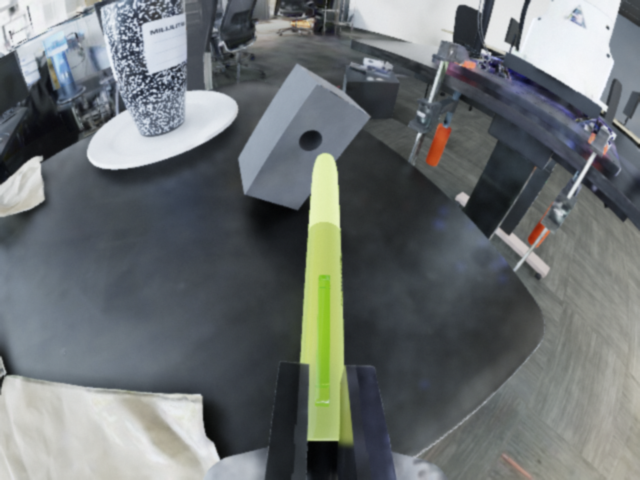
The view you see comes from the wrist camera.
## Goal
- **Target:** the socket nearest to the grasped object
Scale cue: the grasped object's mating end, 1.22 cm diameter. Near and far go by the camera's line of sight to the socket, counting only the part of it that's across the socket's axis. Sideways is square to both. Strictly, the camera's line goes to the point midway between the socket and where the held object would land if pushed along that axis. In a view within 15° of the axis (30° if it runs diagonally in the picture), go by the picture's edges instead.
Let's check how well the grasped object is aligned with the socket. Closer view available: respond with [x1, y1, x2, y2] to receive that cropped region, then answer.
[260, 100, 400, 240]
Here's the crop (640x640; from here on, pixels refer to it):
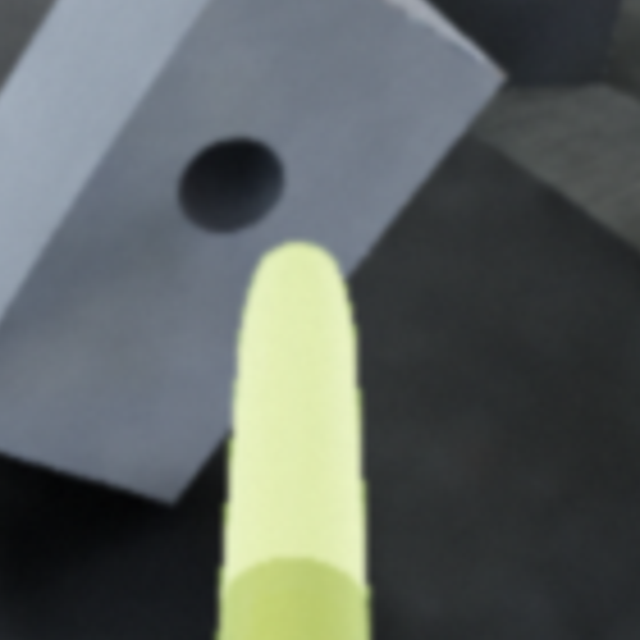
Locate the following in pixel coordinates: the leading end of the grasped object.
(298, 272)
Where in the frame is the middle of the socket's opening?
(231, 186)
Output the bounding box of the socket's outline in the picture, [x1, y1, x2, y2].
[178, 138, 284, 233]
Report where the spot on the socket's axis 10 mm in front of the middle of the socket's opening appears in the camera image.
(253, 224)
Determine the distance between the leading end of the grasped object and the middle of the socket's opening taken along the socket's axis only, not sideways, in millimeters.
28
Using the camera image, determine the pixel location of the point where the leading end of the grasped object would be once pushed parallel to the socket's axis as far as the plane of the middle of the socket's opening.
(229, 158)
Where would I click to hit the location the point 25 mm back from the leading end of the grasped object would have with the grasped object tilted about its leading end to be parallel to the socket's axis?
(377, 408)
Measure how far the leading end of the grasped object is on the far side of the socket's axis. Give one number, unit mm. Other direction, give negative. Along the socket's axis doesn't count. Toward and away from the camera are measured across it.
-4
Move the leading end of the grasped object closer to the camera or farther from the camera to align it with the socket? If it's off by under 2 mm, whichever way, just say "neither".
farther
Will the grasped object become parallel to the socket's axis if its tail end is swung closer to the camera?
no
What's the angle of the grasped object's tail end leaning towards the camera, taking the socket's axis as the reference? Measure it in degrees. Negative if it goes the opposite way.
+9
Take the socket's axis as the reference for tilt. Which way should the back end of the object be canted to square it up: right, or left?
It should be canted right.
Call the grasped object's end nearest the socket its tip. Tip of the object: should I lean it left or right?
Left.
